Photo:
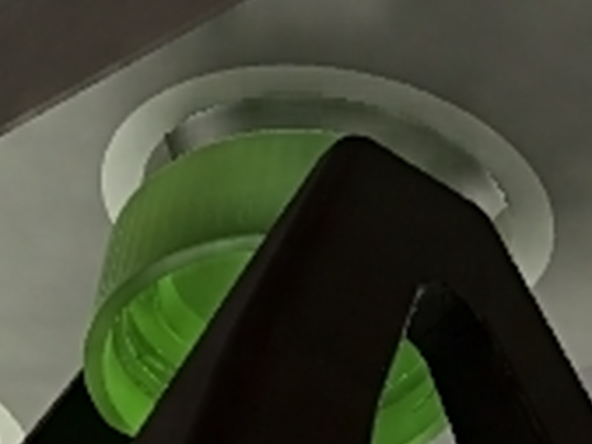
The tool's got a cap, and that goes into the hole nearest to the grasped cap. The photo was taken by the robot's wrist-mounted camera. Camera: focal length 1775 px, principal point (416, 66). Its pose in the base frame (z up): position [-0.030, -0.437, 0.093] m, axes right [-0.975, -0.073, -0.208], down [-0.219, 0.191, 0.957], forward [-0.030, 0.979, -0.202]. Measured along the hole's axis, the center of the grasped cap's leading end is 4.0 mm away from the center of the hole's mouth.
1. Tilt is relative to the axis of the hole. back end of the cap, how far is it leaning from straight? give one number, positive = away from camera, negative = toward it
-9°

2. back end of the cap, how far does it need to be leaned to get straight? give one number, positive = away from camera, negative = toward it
+9°

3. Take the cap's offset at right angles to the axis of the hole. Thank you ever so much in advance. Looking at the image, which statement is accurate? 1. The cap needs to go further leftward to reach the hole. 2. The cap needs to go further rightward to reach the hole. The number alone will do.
2

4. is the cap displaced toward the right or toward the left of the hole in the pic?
toward the left

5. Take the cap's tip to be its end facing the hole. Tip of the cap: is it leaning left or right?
Left.

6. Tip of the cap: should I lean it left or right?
Right.

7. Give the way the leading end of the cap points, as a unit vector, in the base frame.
[0.14, 0.62, -0.77]

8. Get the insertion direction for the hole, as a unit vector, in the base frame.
[0.00, 0.50, -0.87]

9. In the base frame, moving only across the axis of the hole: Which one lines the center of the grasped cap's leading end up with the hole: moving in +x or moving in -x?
-x

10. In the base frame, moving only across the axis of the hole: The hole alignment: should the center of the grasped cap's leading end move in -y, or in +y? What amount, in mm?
-y, 0.2 mm

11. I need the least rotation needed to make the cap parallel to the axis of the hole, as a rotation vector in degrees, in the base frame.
[-9, 7, 4]

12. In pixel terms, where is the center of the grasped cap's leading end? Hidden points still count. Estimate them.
(289, 251)

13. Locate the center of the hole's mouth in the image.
(324, 217)

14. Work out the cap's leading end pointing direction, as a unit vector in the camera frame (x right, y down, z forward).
[-0.02, -0.65, 0.76]

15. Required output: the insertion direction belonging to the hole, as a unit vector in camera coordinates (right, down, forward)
[0.14, -0.74, 0.66]

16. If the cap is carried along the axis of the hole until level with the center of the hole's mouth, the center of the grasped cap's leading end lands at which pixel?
(299, 213)

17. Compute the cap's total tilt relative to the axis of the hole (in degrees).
12°
